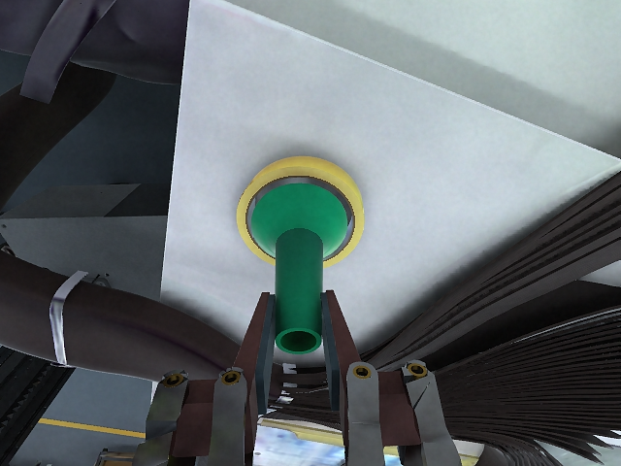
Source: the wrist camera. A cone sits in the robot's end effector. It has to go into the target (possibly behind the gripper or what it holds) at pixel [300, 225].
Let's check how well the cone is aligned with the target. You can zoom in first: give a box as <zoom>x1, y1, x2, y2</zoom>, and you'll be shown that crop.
<zoom>150, 140, 400, 390</zoom>
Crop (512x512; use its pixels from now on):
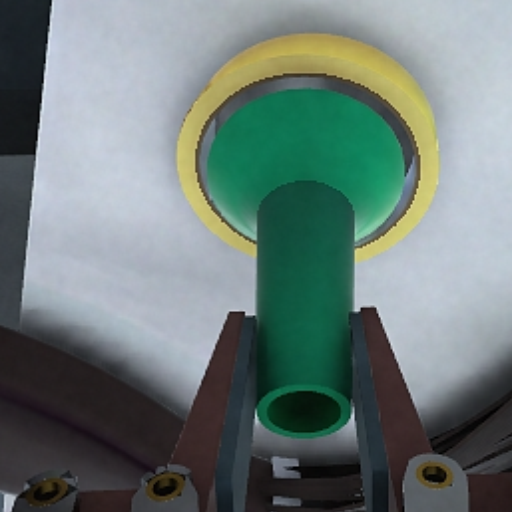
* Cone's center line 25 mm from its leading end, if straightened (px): x=303, y=216
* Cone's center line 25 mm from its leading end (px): x=305, y=221
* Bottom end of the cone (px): x=306, y=175
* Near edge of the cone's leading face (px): x=312, y=88
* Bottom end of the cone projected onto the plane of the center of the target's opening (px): x=307, y=163
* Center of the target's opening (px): x=307, y=174

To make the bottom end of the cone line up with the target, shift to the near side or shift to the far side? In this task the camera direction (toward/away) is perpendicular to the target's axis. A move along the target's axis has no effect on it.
Far side

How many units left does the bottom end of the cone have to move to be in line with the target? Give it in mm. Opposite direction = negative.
-0.6
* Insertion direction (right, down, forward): [0.01, -0.55, 0.84]

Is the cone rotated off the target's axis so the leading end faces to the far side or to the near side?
Near side

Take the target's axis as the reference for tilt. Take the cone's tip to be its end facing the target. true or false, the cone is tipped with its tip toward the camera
true
